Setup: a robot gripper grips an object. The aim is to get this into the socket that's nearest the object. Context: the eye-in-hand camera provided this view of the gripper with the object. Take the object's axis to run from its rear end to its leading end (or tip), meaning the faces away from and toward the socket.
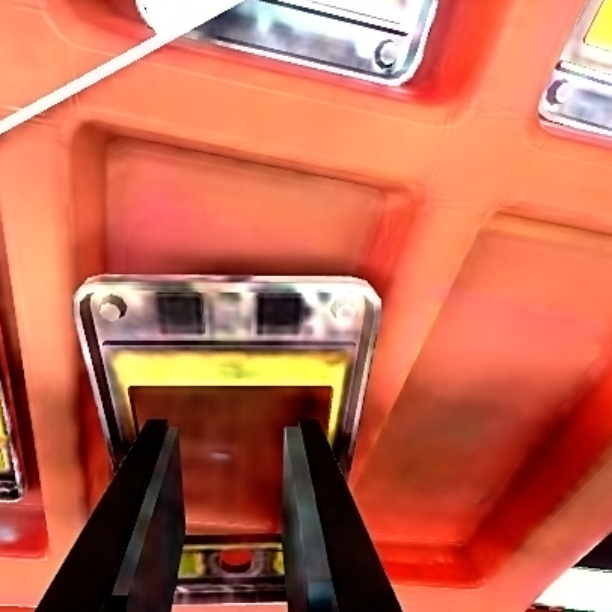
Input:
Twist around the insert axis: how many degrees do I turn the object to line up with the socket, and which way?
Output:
9°, clockwise
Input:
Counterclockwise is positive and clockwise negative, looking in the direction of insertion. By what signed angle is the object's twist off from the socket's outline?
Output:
+9°
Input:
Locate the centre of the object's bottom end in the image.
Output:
(234, 474)
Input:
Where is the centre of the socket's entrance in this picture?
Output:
(211, 427)
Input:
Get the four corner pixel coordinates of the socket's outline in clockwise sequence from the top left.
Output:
(57, 113), (428, 188), (283, 574), (91, 560)
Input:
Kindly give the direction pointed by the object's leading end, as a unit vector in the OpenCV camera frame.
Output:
[-0.03, -0.55, 0.84]
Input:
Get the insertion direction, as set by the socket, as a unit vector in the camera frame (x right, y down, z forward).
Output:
[-0.03, -0.55, 0.84]
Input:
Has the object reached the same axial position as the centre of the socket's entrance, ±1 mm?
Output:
No
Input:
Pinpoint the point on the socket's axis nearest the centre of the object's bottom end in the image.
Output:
(206, 473)
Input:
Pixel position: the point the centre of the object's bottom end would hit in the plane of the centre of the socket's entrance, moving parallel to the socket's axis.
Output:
(236, 429)
